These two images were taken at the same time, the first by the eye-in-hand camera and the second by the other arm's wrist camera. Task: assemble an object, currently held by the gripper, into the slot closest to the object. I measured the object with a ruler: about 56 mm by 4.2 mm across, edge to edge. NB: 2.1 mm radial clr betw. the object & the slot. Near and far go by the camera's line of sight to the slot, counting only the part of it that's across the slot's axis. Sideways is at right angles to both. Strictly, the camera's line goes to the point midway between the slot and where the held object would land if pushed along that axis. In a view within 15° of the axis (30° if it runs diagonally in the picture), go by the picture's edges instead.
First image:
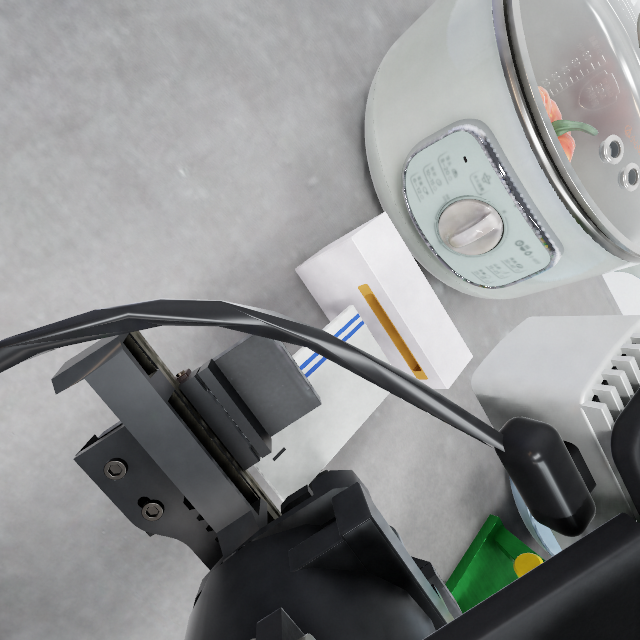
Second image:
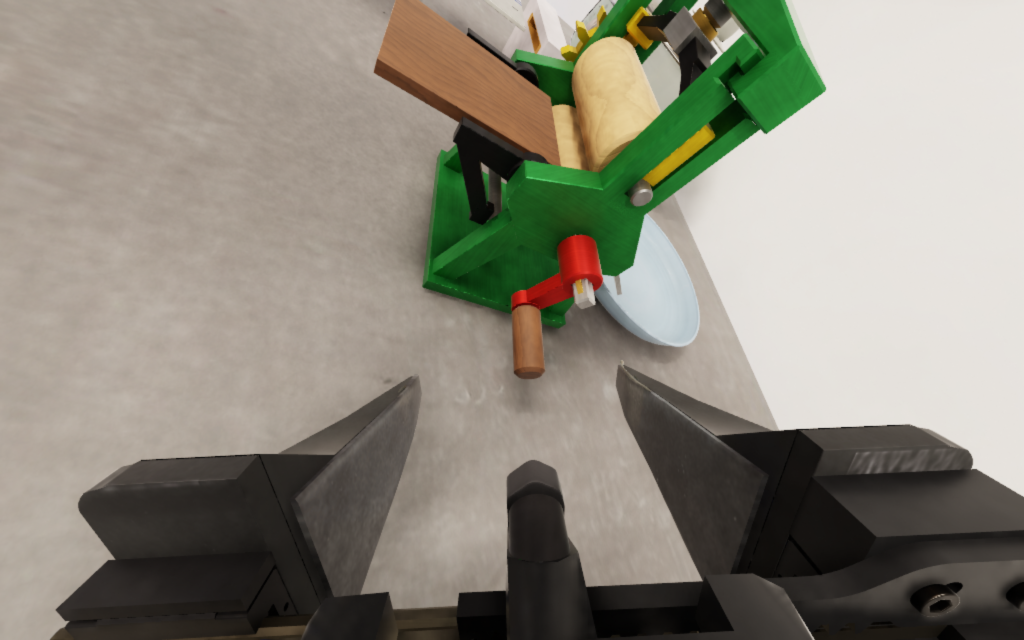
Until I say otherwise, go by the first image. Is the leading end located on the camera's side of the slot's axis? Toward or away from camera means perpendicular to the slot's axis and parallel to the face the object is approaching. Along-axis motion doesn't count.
Yes
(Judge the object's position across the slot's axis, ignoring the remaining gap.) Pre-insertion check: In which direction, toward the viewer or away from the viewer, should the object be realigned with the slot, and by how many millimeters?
Away from the viewer, 6.0 mm
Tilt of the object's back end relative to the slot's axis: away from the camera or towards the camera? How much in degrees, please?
1° away
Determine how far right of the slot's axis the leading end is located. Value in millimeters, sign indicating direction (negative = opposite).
-3.4
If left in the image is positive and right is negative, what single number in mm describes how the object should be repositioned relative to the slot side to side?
-3.4 mm
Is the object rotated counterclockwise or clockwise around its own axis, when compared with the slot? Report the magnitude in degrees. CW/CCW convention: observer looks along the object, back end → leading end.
2° clockwise
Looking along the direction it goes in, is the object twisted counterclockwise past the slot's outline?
No.
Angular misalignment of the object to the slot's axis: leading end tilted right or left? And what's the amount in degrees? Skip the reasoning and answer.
0°
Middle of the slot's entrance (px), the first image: [393, 333]
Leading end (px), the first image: [376, 343]
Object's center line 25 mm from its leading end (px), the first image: [349, 370]
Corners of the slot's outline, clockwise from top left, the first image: [363, 295], [372, 292], [422, 371], [413, 371]
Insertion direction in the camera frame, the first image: [0.66, -0.57, 0.48]
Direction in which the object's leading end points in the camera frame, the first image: [0.67, -0.58, 0.47]
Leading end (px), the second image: [522, 16]
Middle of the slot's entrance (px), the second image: [533, 33]
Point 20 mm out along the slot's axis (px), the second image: [519, 21]
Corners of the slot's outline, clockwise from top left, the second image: [532, 15], [539, 44], [535, 51], [528, 23]
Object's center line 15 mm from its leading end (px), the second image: [511, 6]
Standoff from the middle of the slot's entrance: 17.8 mm
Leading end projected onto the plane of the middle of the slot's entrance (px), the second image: [535, 26]
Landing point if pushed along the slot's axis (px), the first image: [393, 325]
